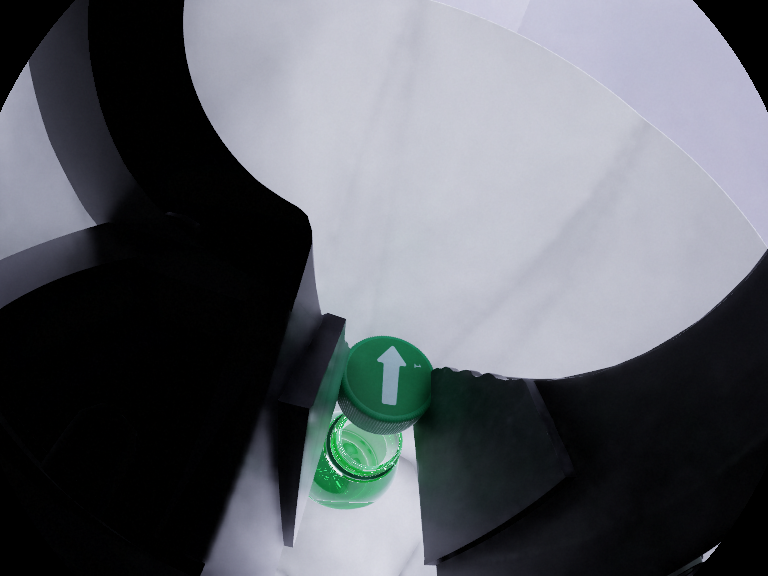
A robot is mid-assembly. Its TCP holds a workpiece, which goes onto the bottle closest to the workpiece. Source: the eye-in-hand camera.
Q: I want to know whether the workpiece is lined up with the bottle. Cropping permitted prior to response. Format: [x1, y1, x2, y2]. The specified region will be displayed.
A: [280, 310, 470, 500]
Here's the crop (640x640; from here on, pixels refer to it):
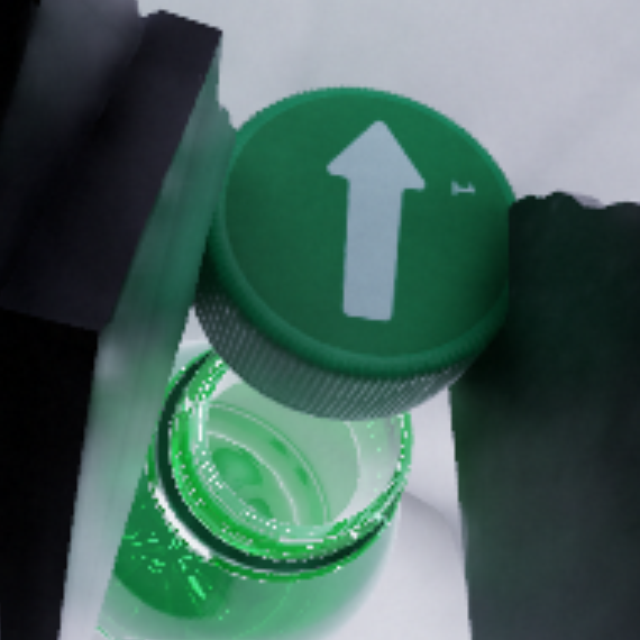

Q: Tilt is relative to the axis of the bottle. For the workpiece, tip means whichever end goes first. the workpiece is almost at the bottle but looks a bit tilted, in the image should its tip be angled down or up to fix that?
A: its tip should be angled up.

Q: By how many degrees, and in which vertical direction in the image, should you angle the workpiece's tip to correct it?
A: 3.5° up

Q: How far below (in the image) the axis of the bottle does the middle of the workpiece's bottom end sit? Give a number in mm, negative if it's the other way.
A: -11

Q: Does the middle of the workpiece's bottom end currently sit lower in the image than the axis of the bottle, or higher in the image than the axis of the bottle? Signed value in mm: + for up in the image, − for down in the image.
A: 11

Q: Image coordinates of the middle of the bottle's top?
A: (306, 430)

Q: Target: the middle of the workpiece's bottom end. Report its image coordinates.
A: (341, 276)

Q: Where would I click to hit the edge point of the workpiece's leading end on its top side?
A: (340, 148)

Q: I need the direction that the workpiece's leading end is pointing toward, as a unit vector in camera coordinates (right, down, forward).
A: [-0.23, 0.70, 0.68]

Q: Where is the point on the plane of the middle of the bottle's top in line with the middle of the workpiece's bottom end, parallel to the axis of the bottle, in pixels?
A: (300, 333)

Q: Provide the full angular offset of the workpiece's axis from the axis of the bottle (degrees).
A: 3.9
